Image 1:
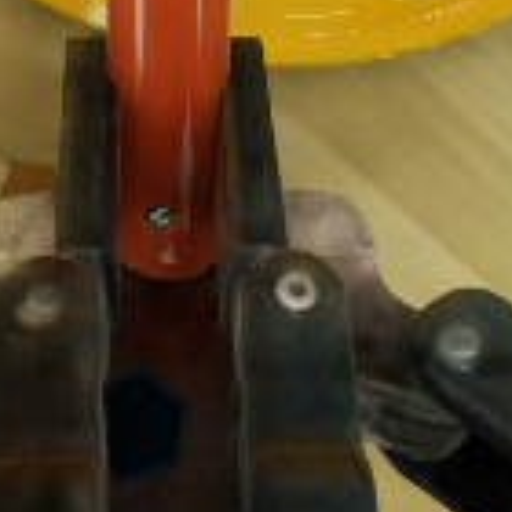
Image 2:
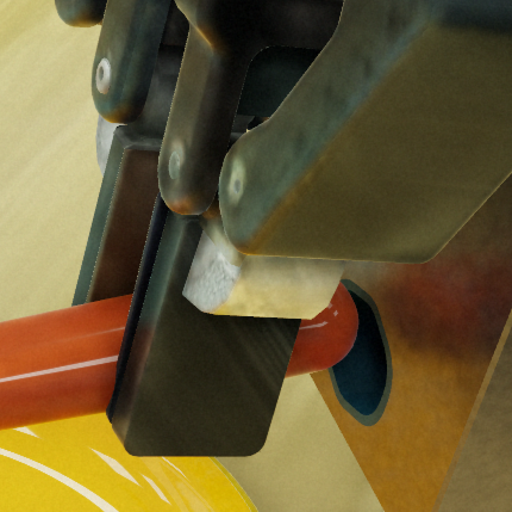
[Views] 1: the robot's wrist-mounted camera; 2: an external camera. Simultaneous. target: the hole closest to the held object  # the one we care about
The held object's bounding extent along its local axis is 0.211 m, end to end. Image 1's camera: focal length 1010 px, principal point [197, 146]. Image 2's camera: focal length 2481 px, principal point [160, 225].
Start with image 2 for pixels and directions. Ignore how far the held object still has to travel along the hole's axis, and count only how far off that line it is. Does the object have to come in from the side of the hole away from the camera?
No
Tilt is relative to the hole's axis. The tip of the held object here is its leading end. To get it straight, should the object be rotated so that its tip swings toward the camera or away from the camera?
Away from the camera
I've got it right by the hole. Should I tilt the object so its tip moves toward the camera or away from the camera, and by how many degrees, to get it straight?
Tip away from the camera, 6°
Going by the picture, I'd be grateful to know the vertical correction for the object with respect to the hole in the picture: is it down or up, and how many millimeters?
Down, 6.5 mm
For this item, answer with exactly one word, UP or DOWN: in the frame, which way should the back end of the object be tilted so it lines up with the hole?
UP
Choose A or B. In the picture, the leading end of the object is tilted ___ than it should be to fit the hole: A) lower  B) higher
B
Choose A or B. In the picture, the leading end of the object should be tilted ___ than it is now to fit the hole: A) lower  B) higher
A
